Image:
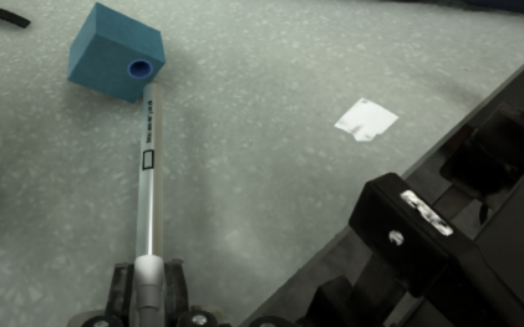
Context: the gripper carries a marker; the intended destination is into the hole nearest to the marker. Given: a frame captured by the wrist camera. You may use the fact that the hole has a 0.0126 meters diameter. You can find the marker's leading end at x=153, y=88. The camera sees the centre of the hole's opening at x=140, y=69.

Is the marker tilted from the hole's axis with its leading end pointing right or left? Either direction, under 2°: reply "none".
Right
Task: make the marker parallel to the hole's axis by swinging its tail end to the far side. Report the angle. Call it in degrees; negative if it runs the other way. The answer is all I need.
+1
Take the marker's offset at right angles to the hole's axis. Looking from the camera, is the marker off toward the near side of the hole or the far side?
Near side
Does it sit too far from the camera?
No.
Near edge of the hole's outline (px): x=139, y=61
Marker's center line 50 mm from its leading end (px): x=151, y=160
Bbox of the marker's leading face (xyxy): [143, 81, 162, 95]
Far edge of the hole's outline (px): x=141, y=77
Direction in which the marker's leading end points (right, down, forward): [-0.03, -0.70, 0.71]
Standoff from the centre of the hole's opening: 21 mm
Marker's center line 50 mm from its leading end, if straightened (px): x=162, y=160
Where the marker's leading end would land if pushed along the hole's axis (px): x=150, y=65
